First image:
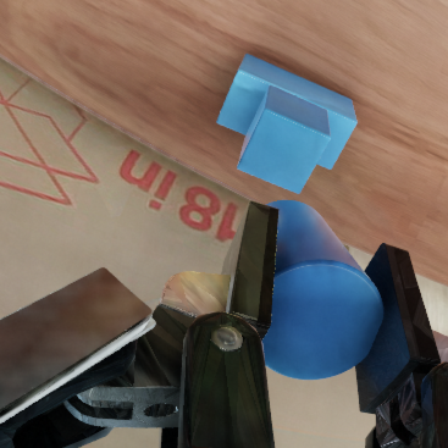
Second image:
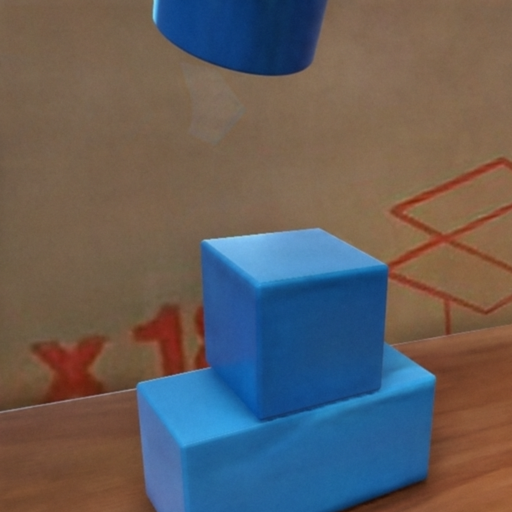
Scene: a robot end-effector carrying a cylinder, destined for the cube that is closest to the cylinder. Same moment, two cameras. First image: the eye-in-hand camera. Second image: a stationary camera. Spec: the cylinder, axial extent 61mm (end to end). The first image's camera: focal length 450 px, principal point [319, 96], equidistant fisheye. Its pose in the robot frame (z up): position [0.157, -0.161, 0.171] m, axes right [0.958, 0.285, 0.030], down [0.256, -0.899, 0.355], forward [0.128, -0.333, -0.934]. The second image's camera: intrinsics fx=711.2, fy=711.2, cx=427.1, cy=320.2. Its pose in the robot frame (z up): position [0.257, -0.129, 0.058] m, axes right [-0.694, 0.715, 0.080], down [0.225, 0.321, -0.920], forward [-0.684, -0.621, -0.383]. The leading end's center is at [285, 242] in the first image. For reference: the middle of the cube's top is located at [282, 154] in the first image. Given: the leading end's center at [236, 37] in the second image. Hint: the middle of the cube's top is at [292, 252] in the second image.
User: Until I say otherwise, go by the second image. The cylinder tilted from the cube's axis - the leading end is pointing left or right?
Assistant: left
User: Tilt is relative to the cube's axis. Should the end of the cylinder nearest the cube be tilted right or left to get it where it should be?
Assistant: right
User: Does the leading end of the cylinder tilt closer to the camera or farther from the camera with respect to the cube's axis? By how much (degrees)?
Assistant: 21.0° farther
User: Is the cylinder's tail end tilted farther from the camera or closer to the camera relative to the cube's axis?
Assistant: closer
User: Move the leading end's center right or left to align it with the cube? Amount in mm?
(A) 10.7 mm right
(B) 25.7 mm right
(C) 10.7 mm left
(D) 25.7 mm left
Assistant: A
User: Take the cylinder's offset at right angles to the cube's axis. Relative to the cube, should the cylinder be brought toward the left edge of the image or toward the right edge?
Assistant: It should be brought toward the right edge.
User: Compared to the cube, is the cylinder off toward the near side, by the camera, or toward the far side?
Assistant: Toward the far side, 5.9 mm.
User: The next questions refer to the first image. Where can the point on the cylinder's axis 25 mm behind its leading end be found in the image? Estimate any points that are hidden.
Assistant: [295, 267]
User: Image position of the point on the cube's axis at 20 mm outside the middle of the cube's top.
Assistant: [280, 180]
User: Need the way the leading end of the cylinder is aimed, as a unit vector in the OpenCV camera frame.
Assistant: [-0.18, 0.02, 0.98]
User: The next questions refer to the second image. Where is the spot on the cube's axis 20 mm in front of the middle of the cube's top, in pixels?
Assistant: [293, 154]
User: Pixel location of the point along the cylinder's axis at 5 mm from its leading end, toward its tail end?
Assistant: [240, 11]
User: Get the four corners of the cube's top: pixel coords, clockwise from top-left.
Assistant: [197, 239], [320, 226], [391, 265], [256, 284]
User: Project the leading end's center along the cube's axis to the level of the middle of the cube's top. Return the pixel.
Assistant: [240, 242]
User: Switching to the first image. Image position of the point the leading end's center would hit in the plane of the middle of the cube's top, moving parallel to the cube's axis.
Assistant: [289, 179]
